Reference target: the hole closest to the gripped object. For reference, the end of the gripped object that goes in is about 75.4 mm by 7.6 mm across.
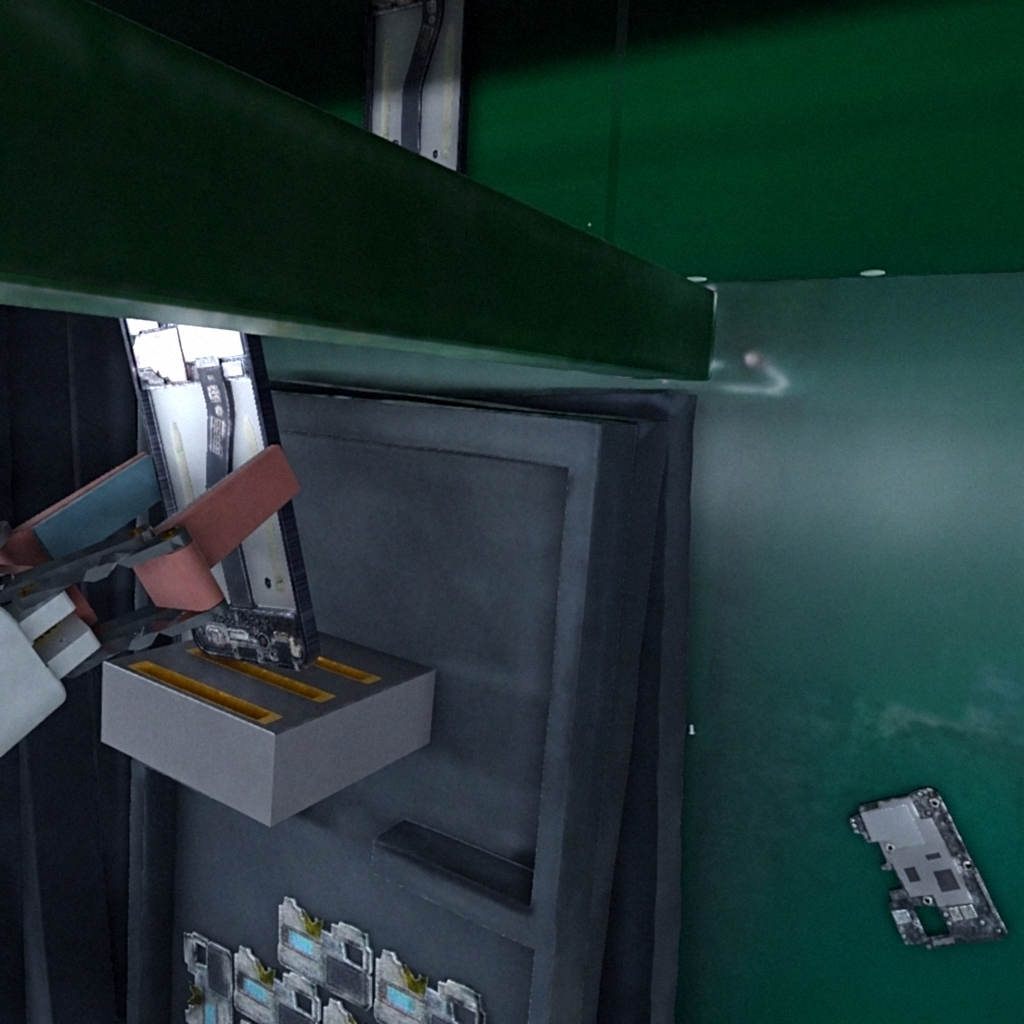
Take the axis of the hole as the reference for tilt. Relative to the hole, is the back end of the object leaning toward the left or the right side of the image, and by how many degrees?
Toward the left side, 13 degrees

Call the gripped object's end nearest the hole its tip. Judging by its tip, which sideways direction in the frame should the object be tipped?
Left

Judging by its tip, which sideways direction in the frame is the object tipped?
Right
